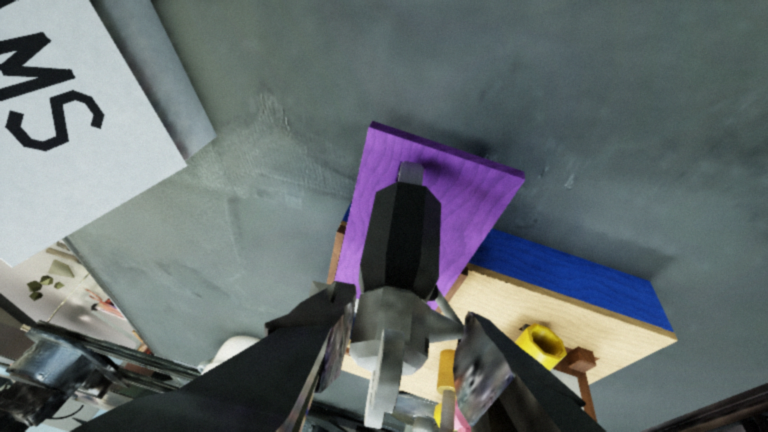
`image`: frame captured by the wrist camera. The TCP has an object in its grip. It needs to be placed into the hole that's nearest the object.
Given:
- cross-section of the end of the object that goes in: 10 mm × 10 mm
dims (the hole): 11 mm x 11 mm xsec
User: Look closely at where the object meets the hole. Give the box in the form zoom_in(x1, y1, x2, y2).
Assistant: zoom_in(340, 90, 460, 210)
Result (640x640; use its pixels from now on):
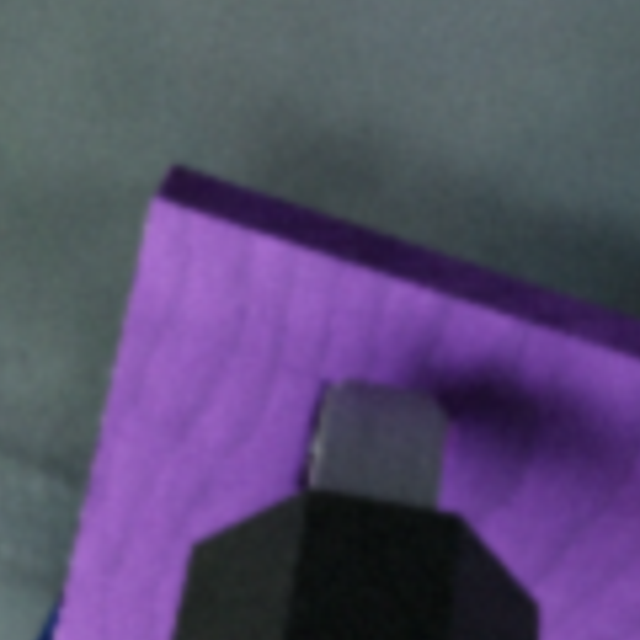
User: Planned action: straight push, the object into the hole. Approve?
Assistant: No. Swing the object's tail end 6.0° left and 6.1° to the near side, pivoting on its leading end. Twist it 6.1° clockwise, as seen from its tail end. Shift the object 7.4 mm to the far side. Then guide it straight in.
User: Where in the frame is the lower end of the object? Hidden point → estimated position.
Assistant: x=380, y=415
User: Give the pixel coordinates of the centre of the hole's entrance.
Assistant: x=371, y=459
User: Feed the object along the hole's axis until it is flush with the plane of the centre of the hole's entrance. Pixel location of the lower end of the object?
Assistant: x=388, y=391
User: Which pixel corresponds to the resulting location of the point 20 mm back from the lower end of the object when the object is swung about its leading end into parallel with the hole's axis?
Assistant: x=339, y=556
